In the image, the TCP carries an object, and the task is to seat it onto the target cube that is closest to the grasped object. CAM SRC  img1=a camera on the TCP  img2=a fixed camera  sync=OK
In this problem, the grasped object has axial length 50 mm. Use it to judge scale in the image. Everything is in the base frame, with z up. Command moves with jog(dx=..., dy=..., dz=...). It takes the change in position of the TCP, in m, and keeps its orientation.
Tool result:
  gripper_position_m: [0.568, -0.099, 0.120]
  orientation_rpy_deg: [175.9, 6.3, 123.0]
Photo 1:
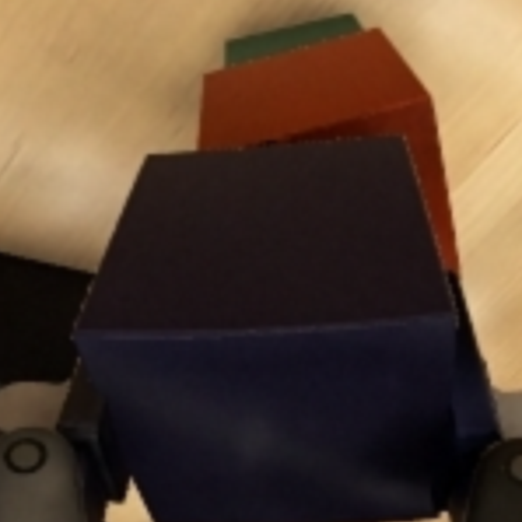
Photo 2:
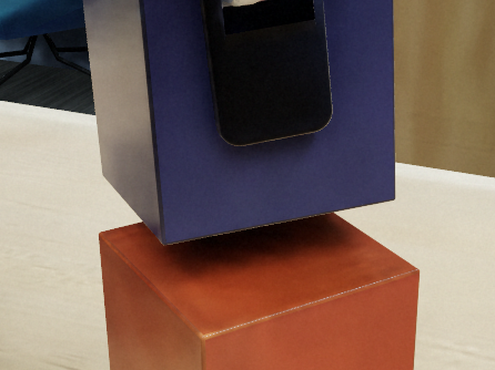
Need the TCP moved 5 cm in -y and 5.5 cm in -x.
jog(dx=-0.055, dy=-0.050, dz=0.000)

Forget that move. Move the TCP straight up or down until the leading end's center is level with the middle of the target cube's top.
jog(dx=0.000, dy=0.000, dz=-0.009)
